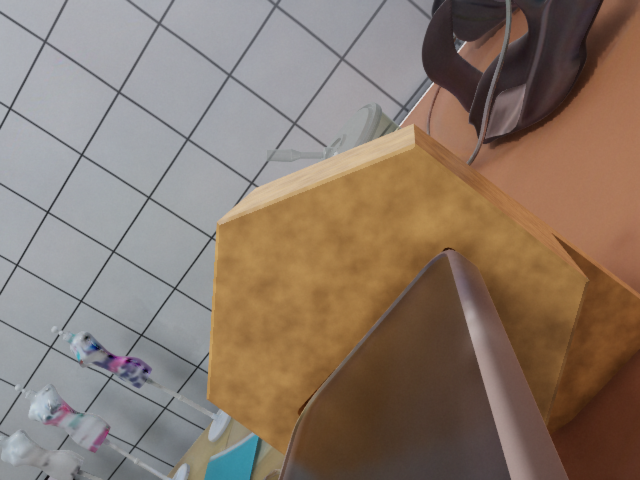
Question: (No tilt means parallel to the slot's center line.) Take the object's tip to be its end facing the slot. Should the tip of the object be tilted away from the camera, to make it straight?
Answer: No
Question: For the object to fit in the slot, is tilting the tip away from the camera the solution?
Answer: No
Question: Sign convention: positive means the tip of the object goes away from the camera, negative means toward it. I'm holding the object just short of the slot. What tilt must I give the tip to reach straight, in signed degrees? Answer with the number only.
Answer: -2.0
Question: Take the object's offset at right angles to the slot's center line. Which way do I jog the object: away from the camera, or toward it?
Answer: away
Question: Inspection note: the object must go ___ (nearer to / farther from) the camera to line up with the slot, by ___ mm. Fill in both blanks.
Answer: Farther from, 3.8 mm
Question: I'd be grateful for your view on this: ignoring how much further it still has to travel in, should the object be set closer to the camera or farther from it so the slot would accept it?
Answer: farther
